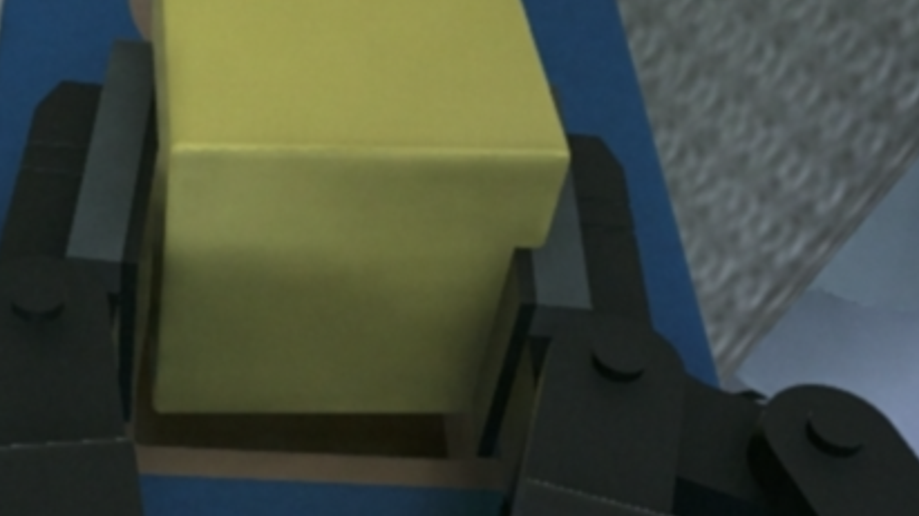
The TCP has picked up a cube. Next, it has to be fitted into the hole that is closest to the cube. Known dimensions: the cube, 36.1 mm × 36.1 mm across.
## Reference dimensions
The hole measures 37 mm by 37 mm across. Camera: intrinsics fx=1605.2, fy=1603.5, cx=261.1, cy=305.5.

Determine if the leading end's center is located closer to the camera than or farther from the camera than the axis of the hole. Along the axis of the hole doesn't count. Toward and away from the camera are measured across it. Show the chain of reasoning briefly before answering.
Leading end at (308, 292), hole at (305, 321)
Gap along the axis ≈ 2.6 mm
Pushed straight in, it lands at (305, 307)
Its miss has a component of 13.8 px farther from the camera
Scale that way ≈ 6.53 px/mm
Offset = 13.8 / 6.53 = 2.1 mm
Answer: farther

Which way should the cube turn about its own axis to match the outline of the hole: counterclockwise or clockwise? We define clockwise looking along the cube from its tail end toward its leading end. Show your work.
Across its leading end, its midline runs from (146, 290) to (466, 293)
Matched to the hole, that would run from (146, 283) to (467, 300)
So it's rolled about 3° counterclockwise
Answer: clockwise

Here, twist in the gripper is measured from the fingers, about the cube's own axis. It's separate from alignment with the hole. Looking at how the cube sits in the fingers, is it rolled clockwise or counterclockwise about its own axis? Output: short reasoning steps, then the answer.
Across its leading end, its midline runs from (146, 290) to (466, 293)
Square in the fingers, that would run from (147, 275) to (468, 309)
So it's rolled about 8° counterclockwise
Answer: counterclockwise

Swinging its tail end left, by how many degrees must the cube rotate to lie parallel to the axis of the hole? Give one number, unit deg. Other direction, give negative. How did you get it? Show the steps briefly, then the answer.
Leading end at (308, 292)
30 mm back along its center line: (343, 79)
If it were straight, that would be at (344, 85)
The difference has a component of 2.3 px left
At about 10.18 px/mm, that's 2.3 / 10.18 = 0.2 mm
Its tail end leans asin(0.2 / 30) = 0° that way
Answer: 0

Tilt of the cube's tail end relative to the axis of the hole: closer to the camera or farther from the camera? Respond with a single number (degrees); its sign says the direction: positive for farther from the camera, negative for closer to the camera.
2

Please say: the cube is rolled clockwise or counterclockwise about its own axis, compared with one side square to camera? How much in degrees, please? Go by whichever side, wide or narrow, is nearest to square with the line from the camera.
counterclockwise, 12°
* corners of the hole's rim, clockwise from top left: (145, 197), (451, 215), (485, 461), (133, 445)
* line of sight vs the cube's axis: 45°
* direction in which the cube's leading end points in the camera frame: [-0.09, 0.69, 0.72]
